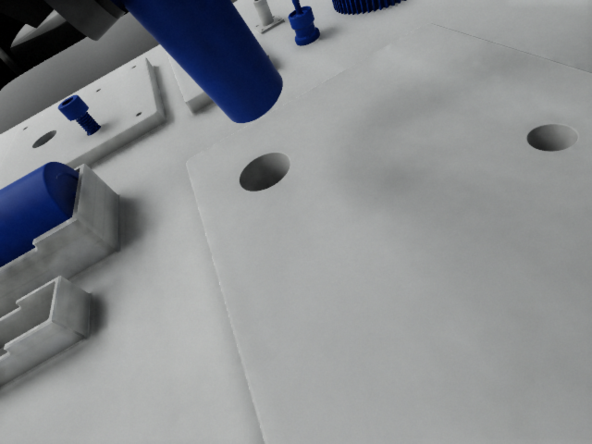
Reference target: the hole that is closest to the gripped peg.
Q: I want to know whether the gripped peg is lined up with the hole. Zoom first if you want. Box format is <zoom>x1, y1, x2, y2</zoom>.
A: <zoom>170, 0, 470, 300</zoom>
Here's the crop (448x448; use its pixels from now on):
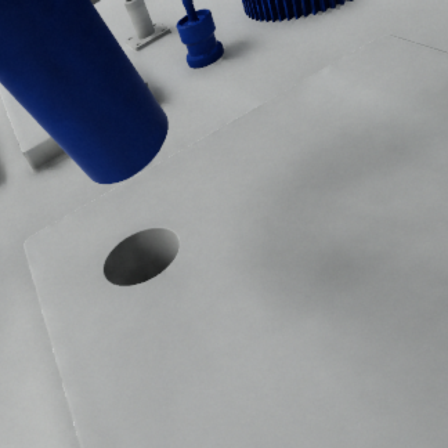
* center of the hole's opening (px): (140, 255)
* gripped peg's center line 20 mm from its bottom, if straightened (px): (64, 18)
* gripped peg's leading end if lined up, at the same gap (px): (81, 151)
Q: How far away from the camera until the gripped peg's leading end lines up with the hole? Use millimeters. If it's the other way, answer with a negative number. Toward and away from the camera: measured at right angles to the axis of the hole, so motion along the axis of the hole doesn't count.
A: 6.6
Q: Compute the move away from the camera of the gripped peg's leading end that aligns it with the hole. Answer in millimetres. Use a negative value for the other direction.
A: 6.6
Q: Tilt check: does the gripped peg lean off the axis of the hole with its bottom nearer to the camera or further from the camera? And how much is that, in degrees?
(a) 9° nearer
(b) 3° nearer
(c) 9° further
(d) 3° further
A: c
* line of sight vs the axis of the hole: 55°
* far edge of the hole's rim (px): (131, 234)
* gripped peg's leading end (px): (127, 145)
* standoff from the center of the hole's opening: 24.8 mm
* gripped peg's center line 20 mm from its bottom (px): (44, 42)
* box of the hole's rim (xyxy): [104, 227, 179, 284]
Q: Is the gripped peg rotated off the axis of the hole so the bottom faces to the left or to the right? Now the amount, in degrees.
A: right, 11°
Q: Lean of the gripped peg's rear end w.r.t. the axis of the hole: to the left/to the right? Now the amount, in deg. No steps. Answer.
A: left, 11°
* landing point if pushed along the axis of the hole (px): (181, 255)
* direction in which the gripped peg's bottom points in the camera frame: [0.46, 0.41, 0.79]
